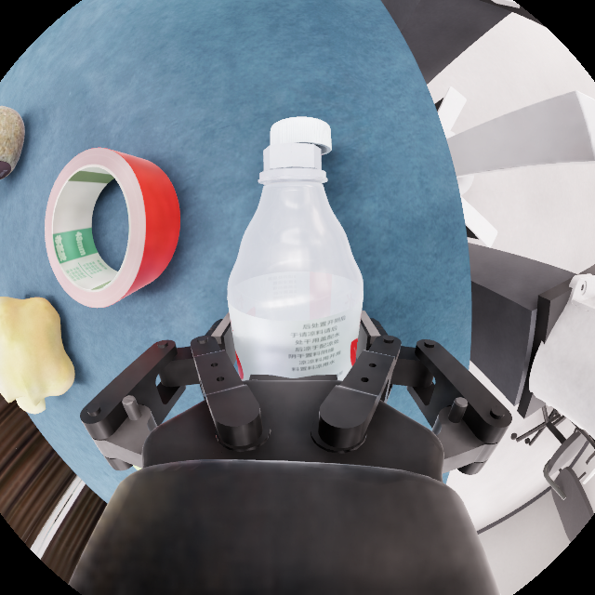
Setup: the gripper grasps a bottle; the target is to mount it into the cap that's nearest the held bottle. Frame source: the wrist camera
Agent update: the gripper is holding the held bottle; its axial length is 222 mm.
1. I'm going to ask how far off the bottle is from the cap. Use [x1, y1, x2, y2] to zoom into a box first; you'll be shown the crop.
[150, 90, 430, 370]
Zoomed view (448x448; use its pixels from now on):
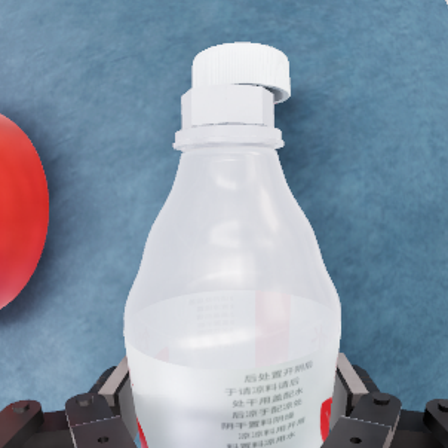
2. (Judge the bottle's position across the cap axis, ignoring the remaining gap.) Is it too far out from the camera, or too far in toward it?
Too far in toward the camera, 15 mm.
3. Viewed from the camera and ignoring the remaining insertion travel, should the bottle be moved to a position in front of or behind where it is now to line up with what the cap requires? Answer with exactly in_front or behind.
behind
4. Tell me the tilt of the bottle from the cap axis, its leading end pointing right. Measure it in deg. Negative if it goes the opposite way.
0
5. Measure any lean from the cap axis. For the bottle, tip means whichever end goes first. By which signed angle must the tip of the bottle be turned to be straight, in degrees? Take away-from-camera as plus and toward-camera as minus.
+3°
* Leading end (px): (227, 93)
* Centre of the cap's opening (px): (241, 96)
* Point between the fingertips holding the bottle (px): (234, 377)
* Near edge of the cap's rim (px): (241, 84)
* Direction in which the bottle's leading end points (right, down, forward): [-0.02, -0.93, -0.37]
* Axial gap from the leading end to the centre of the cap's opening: 3 mm
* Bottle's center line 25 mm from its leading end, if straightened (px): (228, 176)
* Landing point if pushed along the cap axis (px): (227, 84)
